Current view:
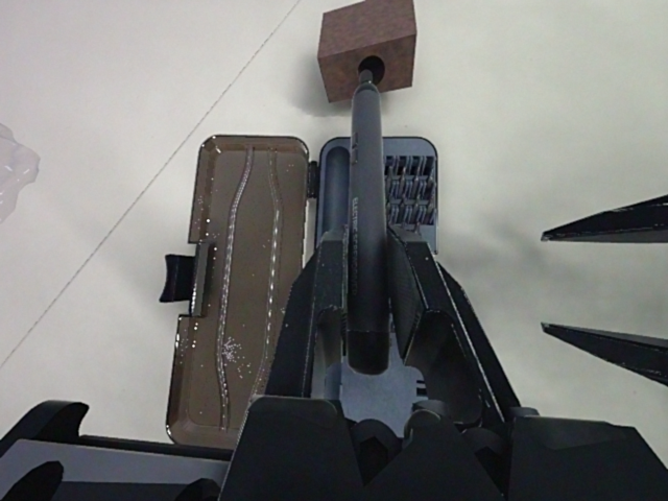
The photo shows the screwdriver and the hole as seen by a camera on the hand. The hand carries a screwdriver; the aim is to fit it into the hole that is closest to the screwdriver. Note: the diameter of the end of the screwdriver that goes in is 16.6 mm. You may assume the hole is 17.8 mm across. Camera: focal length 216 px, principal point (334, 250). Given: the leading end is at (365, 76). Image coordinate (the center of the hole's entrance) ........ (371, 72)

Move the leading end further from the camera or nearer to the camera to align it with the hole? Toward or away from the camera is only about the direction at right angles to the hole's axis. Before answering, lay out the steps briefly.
Leading end at (365, 76), hole at (371, 72)
Gap along the axis ≈ 9.9 mm
Pushed straight in, it lands at (366, 65)
Its miss has a component of 7.3 px nearer to the camera
Scale that way ≈ 1.8 px/mm
Offset = 7.3 / 1.8 = 4.1 mm
=> further
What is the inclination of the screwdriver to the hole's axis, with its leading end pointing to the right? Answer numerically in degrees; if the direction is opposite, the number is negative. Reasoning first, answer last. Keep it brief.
Leading end at (365, 76)
50 mm back along its center line: (366, 138)
If it were straight, that would be at (364, 139)
The difference has a component of 1.5 px to the right
At about 1.94 px/mm, that's 1.5 / 1.94 = 0.8 mm
Its back end leans asin(0.8 / 50) = 1° that way, so its leading end points to the left
=> -1
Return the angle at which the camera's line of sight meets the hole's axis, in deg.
31°
